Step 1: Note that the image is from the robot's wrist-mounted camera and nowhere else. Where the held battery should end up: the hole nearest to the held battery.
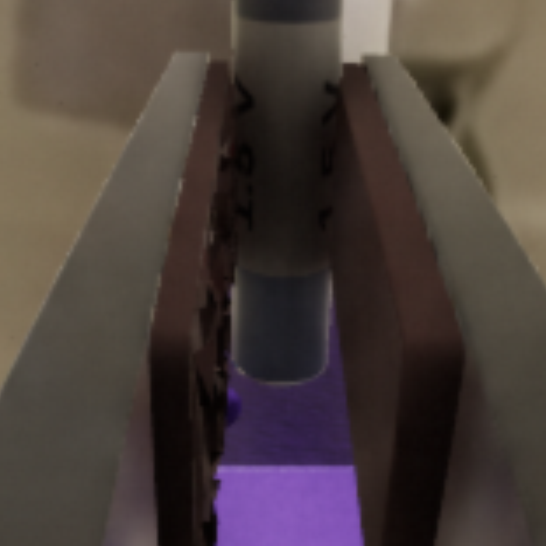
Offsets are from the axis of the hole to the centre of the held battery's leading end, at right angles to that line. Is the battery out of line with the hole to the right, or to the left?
right
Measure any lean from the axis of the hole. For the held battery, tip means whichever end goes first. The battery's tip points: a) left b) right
a
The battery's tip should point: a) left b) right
b
